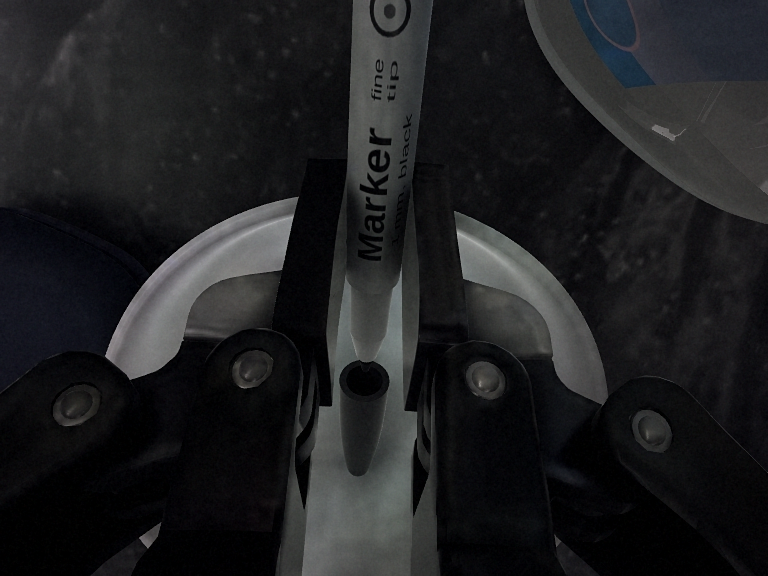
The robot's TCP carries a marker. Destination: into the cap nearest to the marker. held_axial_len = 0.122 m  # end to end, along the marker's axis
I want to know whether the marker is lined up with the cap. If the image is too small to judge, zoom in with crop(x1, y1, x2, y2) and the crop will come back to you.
crop(290, 290, 450, 450)
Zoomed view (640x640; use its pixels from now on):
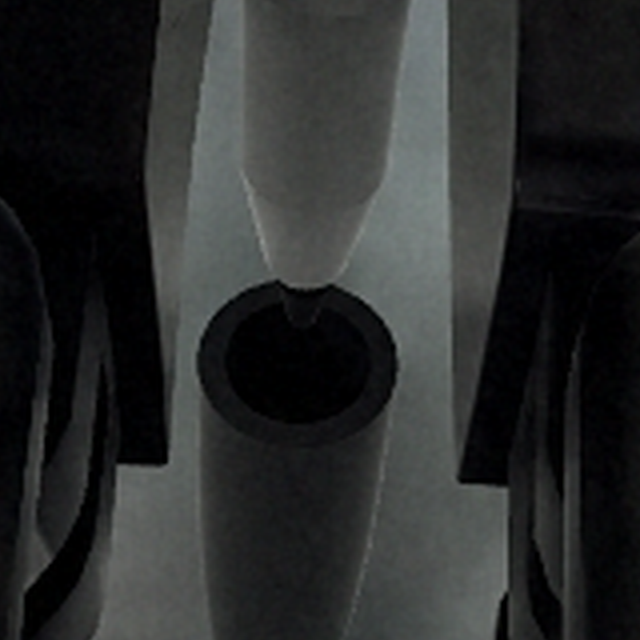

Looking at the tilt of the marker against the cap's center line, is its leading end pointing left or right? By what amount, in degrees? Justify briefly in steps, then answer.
Leading end at (301, 322)
20 mm back along its center line: (316, 120)
If it were straight, that would be at (317, 109)
The difference has a component of 0.3 px left
At about 18.37 px/mm, that's 0.3 / 18.37 = 0.0 mm
Its tail end leans asin(0.0 / 20) = 0° that way
Final answer: 0°

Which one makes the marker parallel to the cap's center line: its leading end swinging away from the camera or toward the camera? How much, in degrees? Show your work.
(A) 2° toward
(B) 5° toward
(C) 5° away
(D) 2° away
If it were straight, the marker would be seen about 35° from end-on
It's seen about 33° from end-on
Its tail end leans 35 - 33 = 2° toward the camera, so its leading end points away from the camera
Final answer: A

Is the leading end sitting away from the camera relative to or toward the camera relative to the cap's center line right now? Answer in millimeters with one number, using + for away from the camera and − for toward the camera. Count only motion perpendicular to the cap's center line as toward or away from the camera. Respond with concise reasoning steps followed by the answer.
Leading end at (301, 322), cap at (297, 361)
Gap along the axis ≈ 7.5 mm
Pushed straight in, it lands at (296, 391)
Its miss has a component of 29.9 px toward the camera
Scale that way ≈ 13.23 px/mm
Offset = 29.9 / 13.23 = 2.3 mm
Final answer: -2.3
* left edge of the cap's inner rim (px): (224, 355)
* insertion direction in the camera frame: [-0.07, 0.69, 0.72]
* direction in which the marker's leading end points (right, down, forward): [-0.07, 0.66, 0.75]
